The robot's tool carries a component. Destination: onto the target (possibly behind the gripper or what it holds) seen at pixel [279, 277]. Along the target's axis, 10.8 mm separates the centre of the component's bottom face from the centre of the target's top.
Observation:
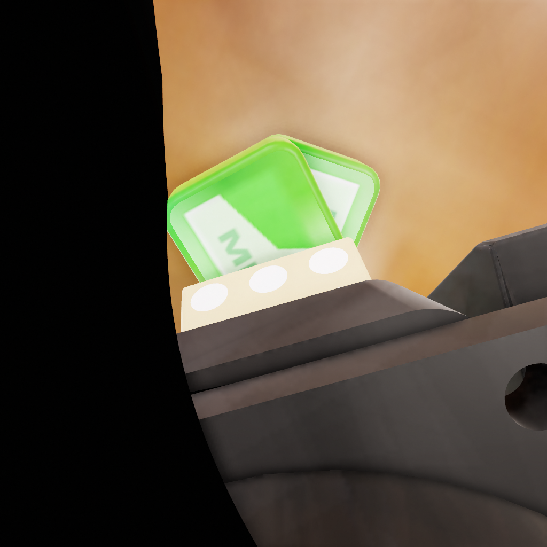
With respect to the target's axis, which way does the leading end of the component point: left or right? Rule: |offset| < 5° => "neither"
neither
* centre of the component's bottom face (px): (287,320)

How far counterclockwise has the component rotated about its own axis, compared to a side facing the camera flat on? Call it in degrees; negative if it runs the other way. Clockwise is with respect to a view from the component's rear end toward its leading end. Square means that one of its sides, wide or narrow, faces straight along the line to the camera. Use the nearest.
6
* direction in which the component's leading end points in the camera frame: [-0.13, -0.61, 0.78]
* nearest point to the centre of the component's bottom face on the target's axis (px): (282,289)

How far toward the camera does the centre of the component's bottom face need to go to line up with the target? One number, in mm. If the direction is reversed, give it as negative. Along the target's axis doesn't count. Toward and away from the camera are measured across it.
11.7

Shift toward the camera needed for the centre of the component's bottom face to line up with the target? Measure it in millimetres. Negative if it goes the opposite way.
11.7

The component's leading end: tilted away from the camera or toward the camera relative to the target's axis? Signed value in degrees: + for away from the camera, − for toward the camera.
-18

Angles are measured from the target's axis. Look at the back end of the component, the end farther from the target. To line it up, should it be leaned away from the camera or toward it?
Toward it
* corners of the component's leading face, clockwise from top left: (180,286), (350,233), (375,349), (236,389)
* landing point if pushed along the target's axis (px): (284,307)

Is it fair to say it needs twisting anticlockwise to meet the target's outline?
Yes

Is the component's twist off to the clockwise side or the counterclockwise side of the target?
clockwise
